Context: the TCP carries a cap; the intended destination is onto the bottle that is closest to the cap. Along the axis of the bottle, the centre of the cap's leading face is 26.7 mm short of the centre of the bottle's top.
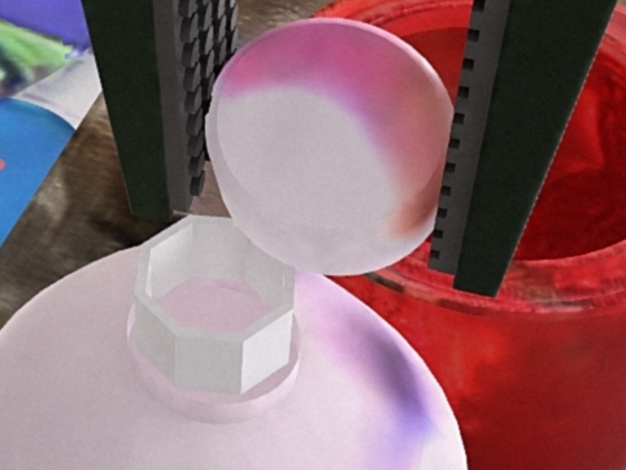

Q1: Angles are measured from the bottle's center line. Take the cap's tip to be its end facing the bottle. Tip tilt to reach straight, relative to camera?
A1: 26° toward the camera.
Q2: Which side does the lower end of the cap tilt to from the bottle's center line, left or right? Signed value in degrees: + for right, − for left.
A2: 5
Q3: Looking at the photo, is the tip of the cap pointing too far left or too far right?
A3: It's pointing too far right.
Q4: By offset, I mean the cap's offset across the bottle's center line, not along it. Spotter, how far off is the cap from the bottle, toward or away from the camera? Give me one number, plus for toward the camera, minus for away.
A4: +3 mm
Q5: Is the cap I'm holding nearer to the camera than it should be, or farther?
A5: It's nearer than it should be.
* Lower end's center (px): [330, 165]
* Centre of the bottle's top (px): [215, 275]
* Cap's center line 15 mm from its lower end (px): [326, 126]
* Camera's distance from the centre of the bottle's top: 20.7 cm
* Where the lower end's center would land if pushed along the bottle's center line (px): [315, 301]
